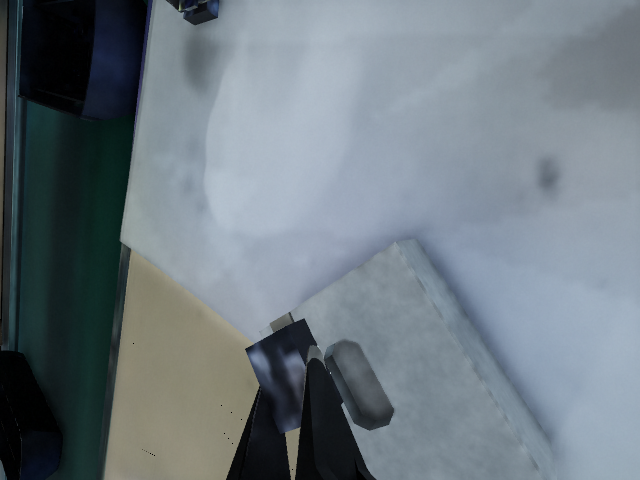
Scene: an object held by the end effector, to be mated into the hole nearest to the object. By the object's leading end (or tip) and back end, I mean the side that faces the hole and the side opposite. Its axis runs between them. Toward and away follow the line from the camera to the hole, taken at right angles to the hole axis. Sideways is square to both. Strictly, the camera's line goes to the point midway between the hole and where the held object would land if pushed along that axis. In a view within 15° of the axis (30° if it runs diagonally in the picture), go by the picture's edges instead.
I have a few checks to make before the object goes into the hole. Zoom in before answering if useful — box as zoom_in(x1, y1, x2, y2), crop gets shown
zoom_in(220, 180, 520, 480)
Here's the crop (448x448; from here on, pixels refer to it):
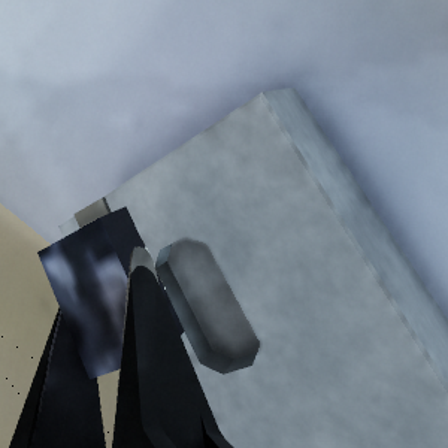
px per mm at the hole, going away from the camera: 3.0
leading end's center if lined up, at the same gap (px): (138, 367)
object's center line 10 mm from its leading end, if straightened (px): (100, 294)
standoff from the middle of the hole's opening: 30.8 mm
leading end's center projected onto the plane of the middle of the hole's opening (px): (196, 231)
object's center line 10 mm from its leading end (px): (102, 294)
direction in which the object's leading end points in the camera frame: [0.51, -0.02, 0.86]
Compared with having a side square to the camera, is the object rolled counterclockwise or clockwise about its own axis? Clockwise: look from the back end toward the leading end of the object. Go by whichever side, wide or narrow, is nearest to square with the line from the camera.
clockwise
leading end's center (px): (130, 275)
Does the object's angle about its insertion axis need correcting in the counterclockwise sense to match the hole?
Yes.
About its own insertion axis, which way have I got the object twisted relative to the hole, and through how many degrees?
Clockwise, through 2 degrees.
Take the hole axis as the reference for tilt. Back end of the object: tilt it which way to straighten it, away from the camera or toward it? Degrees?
Away from the camera, 3°
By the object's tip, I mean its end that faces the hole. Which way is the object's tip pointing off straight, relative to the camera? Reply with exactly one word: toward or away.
away
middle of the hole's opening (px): (203, 304)
